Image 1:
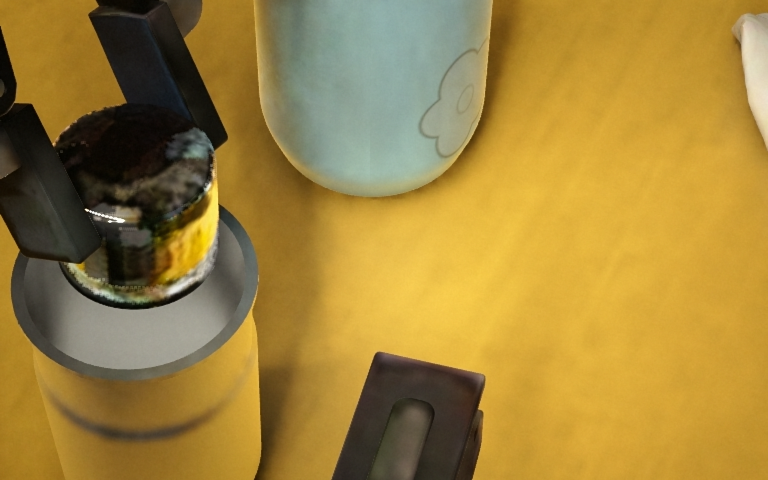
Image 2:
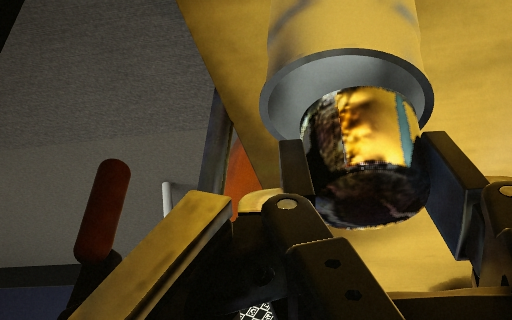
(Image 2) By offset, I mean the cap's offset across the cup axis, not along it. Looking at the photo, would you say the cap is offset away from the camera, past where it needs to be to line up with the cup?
No
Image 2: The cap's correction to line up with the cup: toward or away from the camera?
Away
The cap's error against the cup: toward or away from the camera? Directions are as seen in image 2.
Toward
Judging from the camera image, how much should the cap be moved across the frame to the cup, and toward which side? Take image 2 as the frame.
4 mm toward the left
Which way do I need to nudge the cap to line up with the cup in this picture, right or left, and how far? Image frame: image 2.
Left, 4 mm
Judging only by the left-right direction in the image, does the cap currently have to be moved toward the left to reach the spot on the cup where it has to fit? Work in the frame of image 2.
Yes
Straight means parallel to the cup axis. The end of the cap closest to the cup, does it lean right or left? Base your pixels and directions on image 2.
It leans left.
